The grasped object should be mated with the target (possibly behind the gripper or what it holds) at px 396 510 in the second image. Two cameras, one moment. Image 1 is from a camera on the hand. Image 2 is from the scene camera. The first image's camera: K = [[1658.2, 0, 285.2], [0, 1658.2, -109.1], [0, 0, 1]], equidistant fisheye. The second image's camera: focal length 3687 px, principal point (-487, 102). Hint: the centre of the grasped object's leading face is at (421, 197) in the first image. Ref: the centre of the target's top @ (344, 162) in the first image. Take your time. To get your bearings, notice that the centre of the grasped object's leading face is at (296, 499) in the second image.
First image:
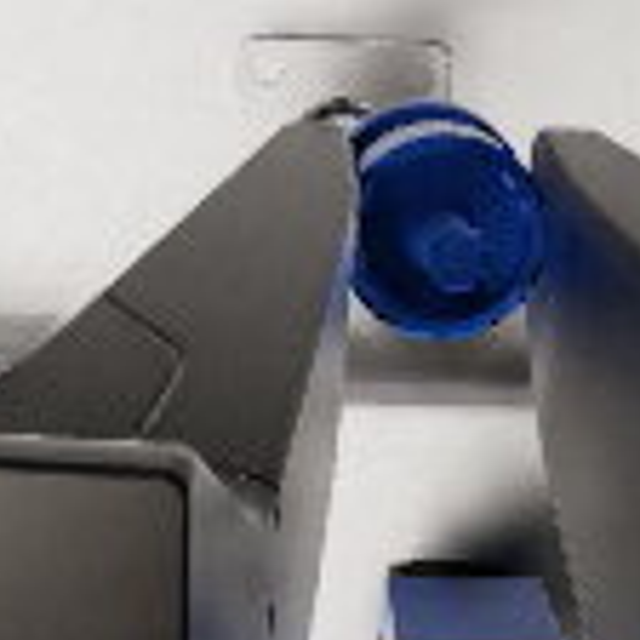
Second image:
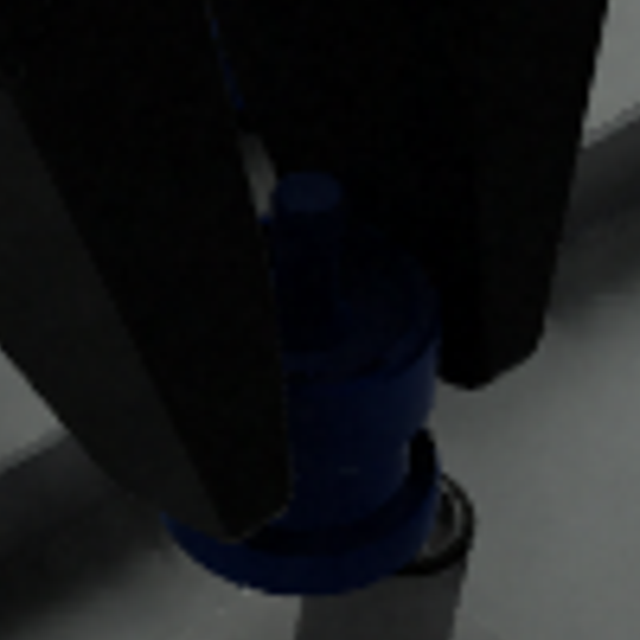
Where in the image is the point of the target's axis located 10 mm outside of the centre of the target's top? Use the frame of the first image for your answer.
(347, 174)

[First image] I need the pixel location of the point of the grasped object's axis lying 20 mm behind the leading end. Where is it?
(454, 255)

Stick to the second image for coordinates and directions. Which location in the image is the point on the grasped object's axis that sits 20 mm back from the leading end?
(307, 221)

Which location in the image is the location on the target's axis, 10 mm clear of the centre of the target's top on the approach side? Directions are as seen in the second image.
(420, 383)

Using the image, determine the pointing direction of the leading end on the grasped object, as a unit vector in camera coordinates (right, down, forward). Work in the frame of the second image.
[0.11, 0.75, 0.65]

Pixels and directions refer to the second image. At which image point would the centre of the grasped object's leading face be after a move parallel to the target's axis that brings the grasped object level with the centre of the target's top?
(290, 531)

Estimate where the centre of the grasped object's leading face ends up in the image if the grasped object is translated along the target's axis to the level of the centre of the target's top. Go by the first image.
(419, 194)

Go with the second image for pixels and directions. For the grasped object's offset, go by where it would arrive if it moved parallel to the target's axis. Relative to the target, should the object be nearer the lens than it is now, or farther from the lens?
Farther

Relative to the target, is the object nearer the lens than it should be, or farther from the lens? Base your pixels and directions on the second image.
Nearer

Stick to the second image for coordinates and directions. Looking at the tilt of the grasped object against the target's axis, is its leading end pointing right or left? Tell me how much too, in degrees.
right, 5°

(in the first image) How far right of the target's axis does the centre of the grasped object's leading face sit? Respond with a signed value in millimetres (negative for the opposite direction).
5
